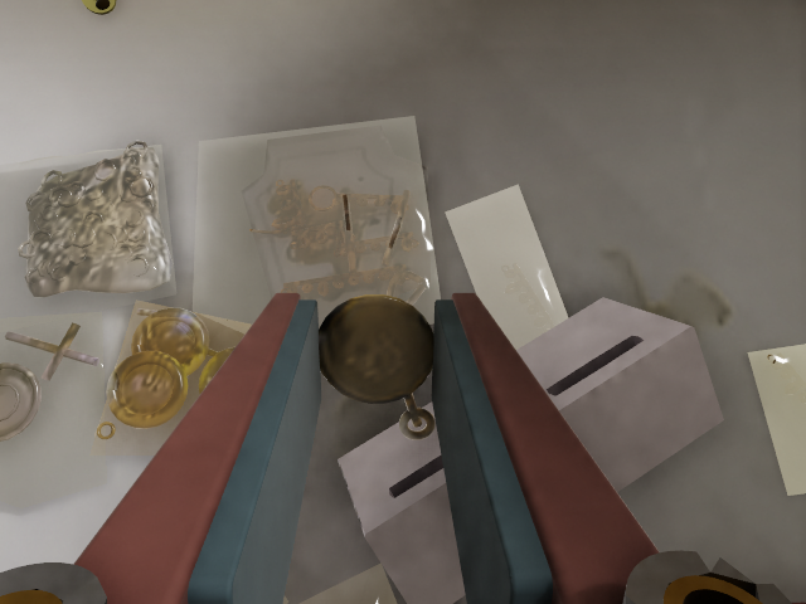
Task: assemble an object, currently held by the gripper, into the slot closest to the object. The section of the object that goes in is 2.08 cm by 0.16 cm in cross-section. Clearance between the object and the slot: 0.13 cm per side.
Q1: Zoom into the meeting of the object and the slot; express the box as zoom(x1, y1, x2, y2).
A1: zoom(230, 190, 640, 600)
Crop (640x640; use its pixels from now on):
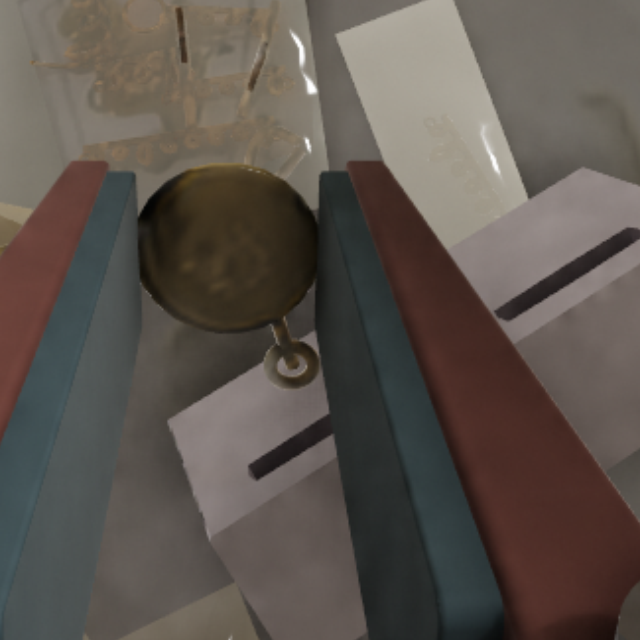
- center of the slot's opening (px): (327, 425)
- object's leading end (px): (303, 386)
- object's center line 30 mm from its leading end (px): (190, 184)
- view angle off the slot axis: 56°
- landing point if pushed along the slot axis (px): (332, 438)
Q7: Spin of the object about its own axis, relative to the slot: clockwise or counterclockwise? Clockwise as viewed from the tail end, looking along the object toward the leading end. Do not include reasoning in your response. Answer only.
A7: clockwise
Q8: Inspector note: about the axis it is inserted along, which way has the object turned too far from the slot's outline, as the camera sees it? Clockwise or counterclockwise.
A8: clockwise
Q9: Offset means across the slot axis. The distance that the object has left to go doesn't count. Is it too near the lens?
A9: Yes
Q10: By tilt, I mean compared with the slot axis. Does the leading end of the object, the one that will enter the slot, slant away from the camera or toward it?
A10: away
